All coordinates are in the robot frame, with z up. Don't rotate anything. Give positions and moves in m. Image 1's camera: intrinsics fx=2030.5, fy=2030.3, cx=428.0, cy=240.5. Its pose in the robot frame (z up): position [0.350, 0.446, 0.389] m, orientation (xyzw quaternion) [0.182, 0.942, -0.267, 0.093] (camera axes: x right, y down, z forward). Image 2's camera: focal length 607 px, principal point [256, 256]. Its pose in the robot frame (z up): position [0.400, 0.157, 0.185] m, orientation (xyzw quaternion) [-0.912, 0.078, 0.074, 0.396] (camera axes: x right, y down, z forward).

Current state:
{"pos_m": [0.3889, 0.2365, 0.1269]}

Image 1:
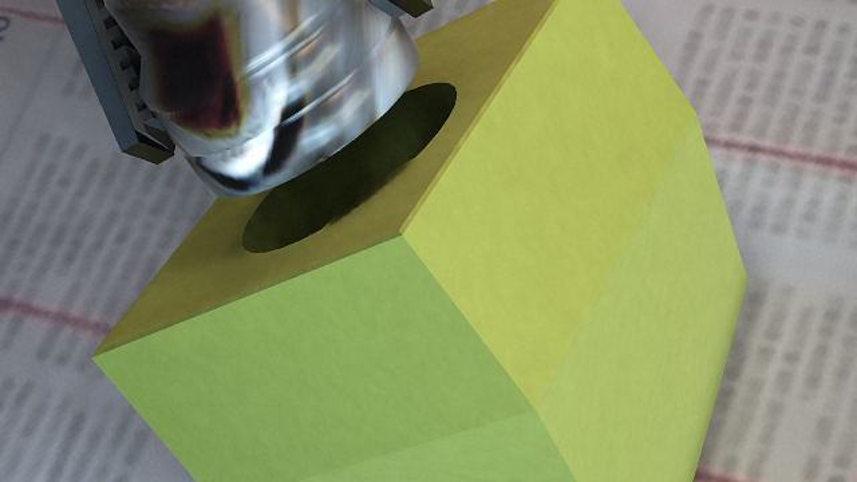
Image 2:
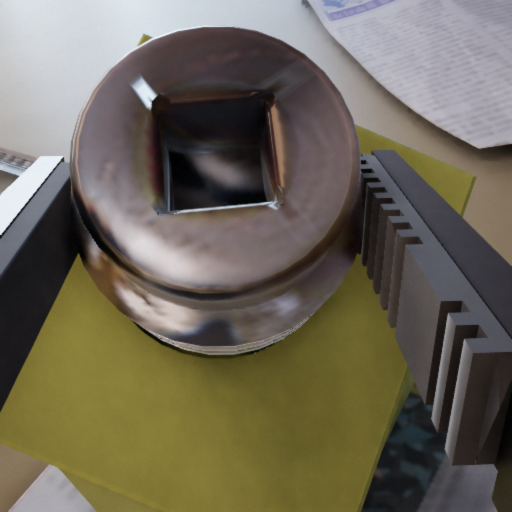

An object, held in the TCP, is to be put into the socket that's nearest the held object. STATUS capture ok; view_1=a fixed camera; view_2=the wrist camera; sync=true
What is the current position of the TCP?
[0.3889, 0.2365, 0.1269]
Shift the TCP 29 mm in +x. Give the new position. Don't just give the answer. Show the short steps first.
Now at [0.3889, 0.2365, 0.1269]
Move by [0.0290, 0.0000, 0.0000]
x: 0.3889 + 0.0290 = 0.4179
y: 0.2365 + 0.0000 = 0.2365
z: 0.1269 + 0.0000 = 0.1269
=> [0.4179, 0.2365, 0.1269]
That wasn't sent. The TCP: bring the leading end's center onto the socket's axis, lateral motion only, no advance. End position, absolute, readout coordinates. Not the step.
[0.3889, 0.2371, 0.1274]
